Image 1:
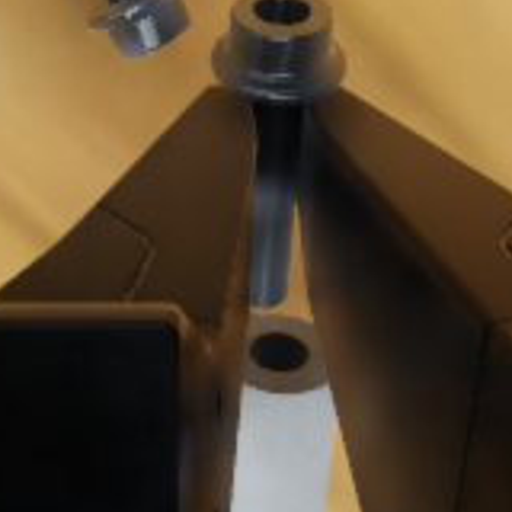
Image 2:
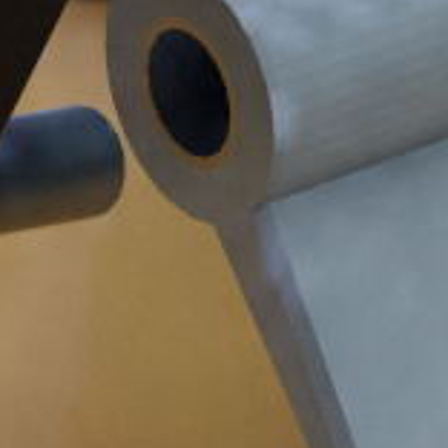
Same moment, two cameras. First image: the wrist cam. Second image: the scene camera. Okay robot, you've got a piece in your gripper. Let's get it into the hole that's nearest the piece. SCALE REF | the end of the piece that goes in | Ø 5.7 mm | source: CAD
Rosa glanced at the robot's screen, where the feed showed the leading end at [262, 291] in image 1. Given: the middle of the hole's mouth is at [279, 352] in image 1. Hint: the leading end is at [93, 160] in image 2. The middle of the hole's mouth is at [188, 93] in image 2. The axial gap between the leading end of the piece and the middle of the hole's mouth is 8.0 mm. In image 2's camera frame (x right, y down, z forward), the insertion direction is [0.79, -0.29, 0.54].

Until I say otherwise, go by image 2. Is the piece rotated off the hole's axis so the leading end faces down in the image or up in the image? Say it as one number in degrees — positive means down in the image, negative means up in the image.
+7
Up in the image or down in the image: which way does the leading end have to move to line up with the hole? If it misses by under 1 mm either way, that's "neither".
up
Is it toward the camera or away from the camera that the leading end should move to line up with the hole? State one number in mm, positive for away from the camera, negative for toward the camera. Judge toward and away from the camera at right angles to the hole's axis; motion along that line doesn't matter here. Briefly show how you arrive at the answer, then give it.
Image 2: leading end at [93, 160], hole at [188, 93]
Image 1: leading end at [262, 291], hole at [279, 352]
Let g be the gap along the axis, d the offset away from image 2's camera, and s the offset downward in image 2
s ≈ 1.6 mm
In image 2 it looks 5.7 mm out along the axis: 0.83 g + 0.55 d = 5.7
In image 1 it looks -2.4 mm across the axis (right is positive): 0.77 d - 0.63 s = -2.4
Solving: g = 8.1 mm, d = -1.8 mm
Answer: +1.8
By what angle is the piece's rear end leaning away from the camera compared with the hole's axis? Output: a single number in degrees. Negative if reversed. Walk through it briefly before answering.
If it were straight, the piece would be seen about 57° from end-on
It's seen about 51° from end-on
Its rear end leans 57 - 51 = 6° toward the camera, so its leading end points away from the camera
Answer: -6
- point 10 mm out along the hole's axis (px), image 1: [285, 279]
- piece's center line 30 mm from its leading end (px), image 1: [278, 67]
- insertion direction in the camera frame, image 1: [-0.02, 0.90, 0.43]
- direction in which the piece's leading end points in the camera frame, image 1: [0.00, 0.82, 0.58]
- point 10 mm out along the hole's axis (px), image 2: [33, 147]
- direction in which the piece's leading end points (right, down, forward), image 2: [0.77, -0.14, 0.63]
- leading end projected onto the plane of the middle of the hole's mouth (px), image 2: [217, 116]
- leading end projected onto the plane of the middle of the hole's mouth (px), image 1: [257, 349]
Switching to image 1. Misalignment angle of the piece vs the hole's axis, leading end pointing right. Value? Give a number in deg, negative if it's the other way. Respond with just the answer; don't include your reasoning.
0
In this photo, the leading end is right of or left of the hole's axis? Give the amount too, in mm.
left, 2.4 mm
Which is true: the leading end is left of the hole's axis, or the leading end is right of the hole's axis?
left
